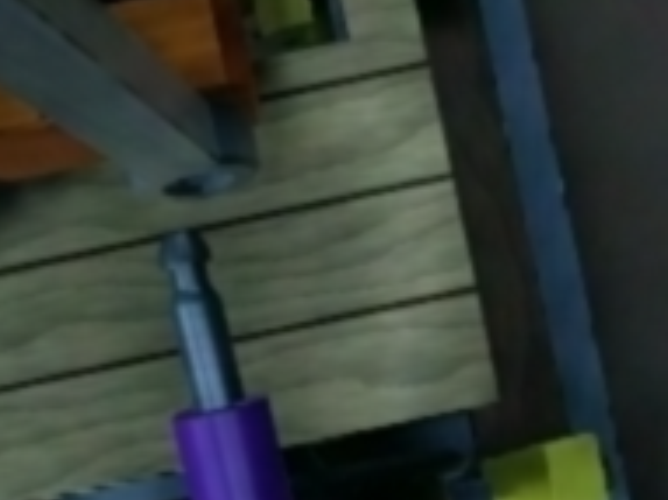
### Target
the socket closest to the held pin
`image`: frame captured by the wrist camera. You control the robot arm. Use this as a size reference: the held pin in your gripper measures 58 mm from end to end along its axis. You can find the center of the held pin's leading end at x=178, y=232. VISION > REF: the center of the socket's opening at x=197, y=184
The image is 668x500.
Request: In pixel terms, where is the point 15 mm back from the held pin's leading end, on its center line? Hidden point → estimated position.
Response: x=210, y=364
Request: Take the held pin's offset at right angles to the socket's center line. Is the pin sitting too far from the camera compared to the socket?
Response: No
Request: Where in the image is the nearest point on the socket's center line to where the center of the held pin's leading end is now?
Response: x=207, y=232
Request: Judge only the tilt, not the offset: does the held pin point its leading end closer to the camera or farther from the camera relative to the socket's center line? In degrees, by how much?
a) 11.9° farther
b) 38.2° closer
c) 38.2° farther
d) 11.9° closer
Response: d
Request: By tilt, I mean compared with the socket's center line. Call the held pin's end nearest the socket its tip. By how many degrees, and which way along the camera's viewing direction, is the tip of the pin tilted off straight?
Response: 11.9° toward the camera
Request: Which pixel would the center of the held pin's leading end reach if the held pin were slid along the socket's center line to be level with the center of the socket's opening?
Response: x=168, y=183
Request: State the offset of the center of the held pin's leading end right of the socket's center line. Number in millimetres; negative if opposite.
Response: -3.2
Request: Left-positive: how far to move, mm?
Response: -3.2 mm
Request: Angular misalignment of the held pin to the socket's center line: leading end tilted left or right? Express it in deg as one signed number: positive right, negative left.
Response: -1.5
